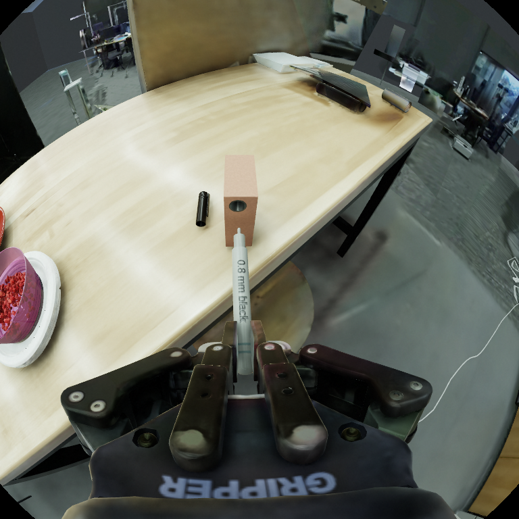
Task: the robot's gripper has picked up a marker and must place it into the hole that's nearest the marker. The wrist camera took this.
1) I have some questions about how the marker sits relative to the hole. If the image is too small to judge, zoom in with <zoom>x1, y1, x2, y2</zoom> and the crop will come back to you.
<zoom>160, 180, 270, 290</zoom>
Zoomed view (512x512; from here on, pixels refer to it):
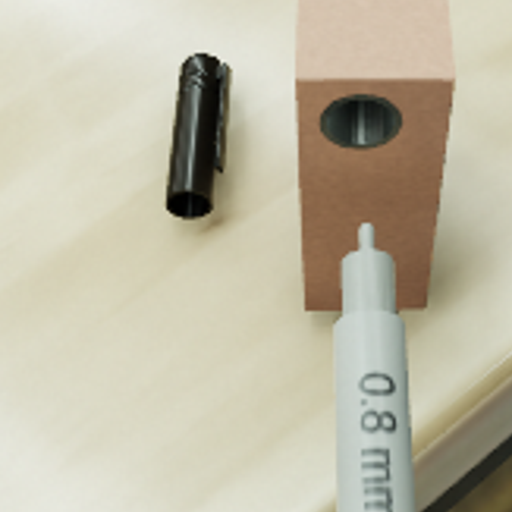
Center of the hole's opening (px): [360, 122]
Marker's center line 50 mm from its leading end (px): [376, 498]
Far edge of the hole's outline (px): [361, 144]
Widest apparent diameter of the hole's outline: 68 px
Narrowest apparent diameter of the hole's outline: 45 px
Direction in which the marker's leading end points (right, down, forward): [-0.07, -0.88, 0.47]
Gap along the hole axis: 25.1 mm
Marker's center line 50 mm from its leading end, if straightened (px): [377, 498]
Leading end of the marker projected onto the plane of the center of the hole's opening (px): [363, 115]
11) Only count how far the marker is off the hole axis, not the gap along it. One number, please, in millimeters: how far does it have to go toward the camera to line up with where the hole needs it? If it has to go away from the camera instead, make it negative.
-2.0 mm
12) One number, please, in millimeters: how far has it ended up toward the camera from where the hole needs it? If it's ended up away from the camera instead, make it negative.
+2.0 mm
